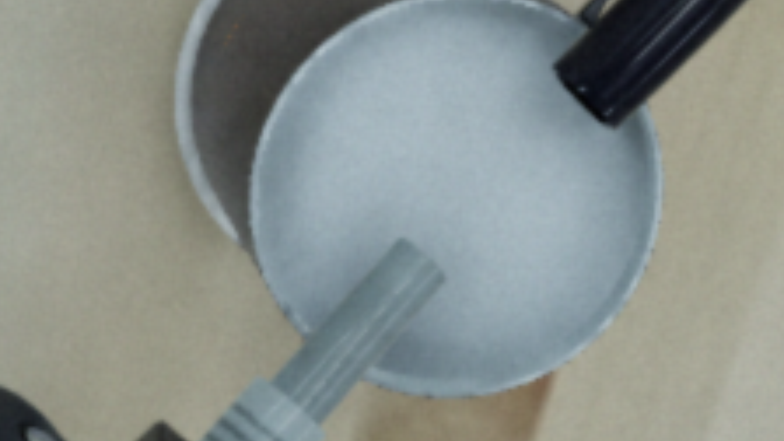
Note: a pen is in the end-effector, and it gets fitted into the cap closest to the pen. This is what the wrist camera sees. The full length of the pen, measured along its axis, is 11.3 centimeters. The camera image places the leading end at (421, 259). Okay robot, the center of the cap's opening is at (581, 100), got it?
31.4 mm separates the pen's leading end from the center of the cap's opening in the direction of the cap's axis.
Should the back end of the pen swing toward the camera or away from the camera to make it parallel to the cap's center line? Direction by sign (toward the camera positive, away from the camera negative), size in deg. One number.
-18
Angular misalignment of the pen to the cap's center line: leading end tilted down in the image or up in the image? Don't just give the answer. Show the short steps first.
Leading end at (421, 259)
20 mm back along its center line: (325, 369)
If it were straight, that would be at (319, 360)
The difference has a component of 9.9 px down in the image
At about 7.32 px/mm, that's 9.9 / 7.32 = 1.4 mm
Its back end leans asin(1.4 / 20) = 4° that way, so its leading end points up in the image
=> up
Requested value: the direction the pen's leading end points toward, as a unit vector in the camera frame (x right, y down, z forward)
[0.63, -0.73, 0.28]
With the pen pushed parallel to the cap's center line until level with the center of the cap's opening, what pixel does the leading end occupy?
(583, 100)
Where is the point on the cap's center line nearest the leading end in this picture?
(421, 258)
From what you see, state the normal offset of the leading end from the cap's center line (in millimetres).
1.6
